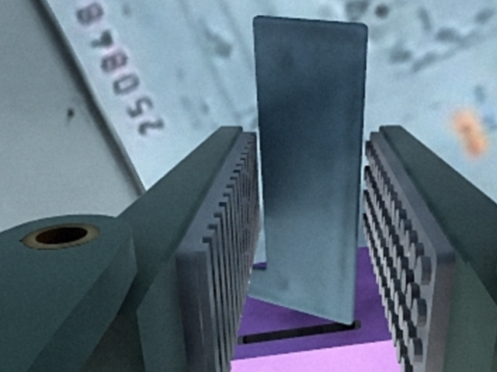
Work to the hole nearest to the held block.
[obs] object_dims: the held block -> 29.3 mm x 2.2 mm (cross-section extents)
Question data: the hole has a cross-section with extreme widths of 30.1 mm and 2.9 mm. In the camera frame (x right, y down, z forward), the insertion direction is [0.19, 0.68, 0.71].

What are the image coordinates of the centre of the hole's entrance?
(298, 332)

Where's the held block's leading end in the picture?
(298, 309)

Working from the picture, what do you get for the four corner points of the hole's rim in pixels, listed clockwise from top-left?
(242, 335), (354, 320), (355, 329), (242, 344)

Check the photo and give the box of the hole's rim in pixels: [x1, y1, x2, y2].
[242, 320, 355, 344]

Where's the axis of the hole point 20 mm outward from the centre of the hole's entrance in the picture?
(280, 279)

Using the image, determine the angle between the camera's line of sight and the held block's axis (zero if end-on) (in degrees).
55°

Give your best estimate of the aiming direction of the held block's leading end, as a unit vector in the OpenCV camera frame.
[-0.03, 0.84, 0.55]

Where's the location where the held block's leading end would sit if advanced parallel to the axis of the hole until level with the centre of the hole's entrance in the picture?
(306, 336)

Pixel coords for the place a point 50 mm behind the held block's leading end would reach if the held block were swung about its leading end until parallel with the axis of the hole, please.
(242, 131)

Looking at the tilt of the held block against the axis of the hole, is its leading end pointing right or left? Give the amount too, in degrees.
left, 16°

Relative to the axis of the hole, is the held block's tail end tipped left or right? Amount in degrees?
right, 16°

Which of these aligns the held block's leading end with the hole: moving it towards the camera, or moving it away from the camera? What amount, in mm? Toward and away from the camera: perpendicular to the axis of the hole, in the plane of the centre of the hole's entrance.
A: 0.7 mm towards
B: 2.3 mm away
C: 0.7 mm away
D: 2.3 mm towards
B

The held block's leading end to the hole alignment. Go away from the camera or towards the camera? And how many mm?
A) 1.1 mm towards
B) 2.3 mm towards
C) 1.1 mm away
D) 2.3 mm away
D

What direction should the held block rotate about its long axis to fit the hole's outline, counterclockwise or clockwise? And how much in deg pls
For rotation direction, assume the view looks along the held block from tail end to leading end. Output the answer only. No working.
counterclockwise, 25°

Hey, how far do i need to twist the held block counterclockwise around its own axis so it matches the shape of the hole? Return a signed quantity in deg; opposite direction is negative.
25

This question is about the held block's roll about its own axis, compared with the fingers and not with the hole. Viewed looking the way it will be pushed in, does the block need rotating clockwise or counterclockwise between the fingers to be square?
counterclockwise

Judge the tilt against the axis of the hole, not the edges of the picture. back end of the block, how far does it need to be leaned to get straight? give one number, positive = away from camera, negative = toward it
-10°

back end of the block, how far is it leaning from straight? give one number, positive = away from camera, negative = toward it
+10°
